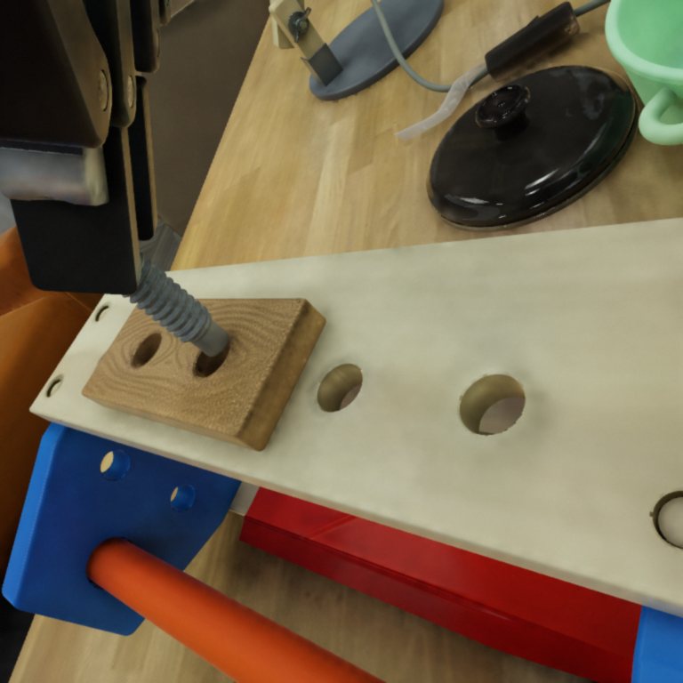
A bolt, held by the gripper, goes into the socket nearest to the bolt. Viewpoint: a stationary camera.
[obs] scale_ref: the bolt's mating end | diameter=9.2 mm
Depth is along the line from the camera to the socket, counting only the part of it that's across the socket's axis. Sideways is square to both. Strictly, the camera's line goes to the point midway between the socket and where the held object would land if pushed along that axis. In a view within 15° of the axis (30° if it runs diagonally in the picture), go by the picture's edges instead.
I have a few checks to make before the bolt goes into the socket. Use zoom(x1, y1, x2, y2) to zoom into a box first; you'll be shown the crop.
zoom(110, 240, 270, 400)
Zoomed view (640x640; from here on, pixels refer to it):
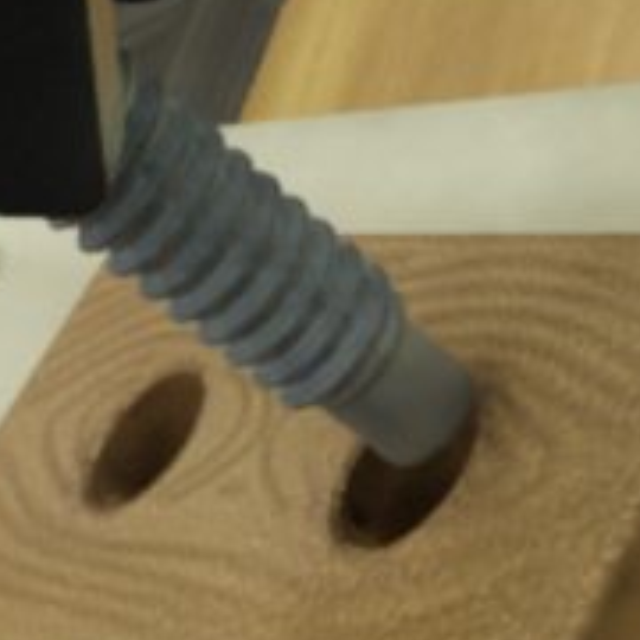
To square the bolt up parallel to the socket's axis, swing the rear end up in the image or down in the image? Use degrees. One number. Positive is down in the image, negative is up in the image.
2
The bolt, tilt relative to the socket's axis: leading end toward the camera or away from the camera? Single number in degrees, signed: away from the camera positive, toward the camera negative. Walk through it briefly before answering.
Leading end at (435, 420)
20 mm back along its center line: (217, 243)
If it were straight, that would be at (218, 254)
The difference has a component of 8.3 px away from the camera
At about 6.59 px/mm, that's 8.3 / 6.59 = 1.3 mm
Its rear end leans asin(1.3 / 20) = 4° that way, so its leading end points toward the camera
Final answer: -4
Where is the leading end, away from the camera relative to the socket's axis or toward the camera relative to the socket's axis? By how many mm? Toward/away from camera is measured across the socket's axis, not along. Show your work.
Leading end at (435, 420), socket at (403, 464)
Gap along the axis ≈ 0.7 mm
Pushed straight in, it lands at (443, 425)
Its miss has a component of 7.1 px toward the camera
Scale that way ≈ 7.41 px/mm
Offset = 7.1 / 7.41 = 1.0 mm
Final answer: Toward, 1.0 mm
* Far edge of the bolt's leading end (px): (413, 404)
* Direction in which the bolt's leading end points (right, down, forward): [0.58, 0.57, 0.58]
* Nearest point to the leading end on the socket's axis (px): (396, 459)
